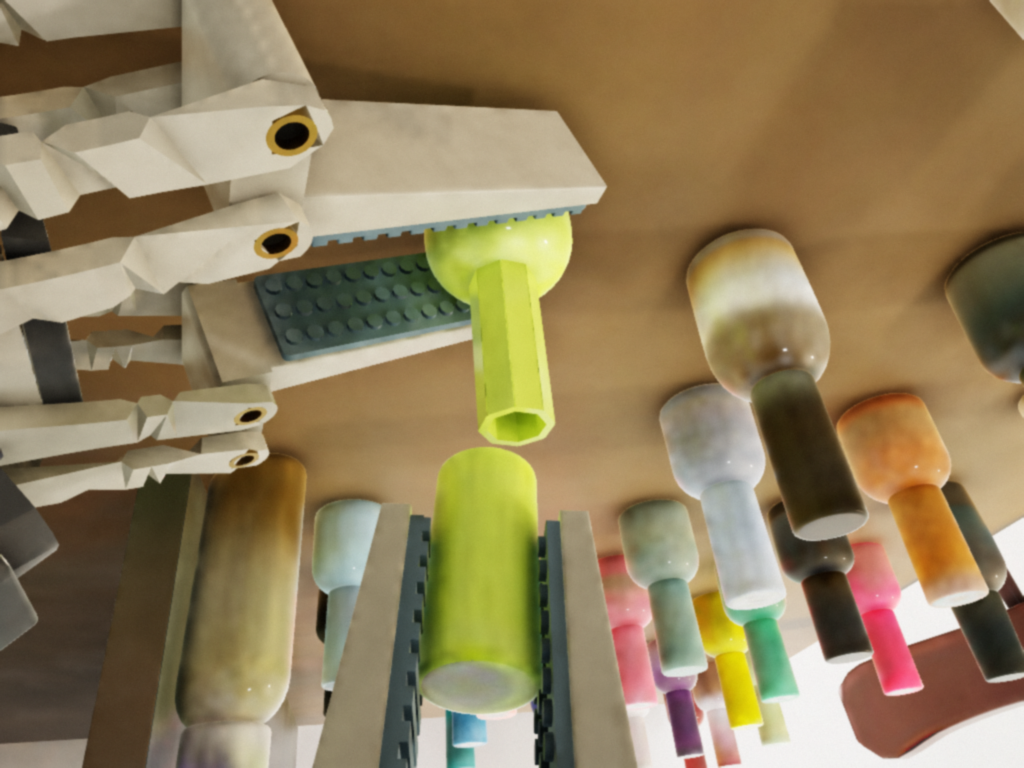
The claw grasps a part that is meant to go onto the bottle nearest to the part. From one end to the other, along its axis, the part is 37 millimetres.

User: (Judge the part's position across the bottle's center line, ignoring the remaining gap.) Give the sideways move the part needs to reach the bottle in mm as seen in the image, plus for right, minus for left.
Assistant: +6 mm
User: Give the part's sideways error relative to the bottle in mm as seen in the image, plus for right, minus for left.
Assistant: -6 mm
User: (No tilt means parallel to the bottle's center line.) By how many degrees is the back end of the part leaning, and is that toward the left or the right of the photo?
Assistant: 5°, toward the left.
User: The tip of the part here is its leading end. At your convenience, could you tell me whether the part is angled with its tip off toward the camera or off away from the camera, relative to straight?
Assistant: Away
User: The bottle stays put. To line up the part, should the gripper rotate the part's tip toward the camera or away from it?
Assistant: Rotate the tip 13° toward the camera.
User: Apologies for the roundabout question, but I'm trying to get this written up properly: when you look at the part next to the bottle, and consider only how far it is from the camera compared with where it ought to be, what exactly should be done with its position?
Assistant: Move it closer to the camera
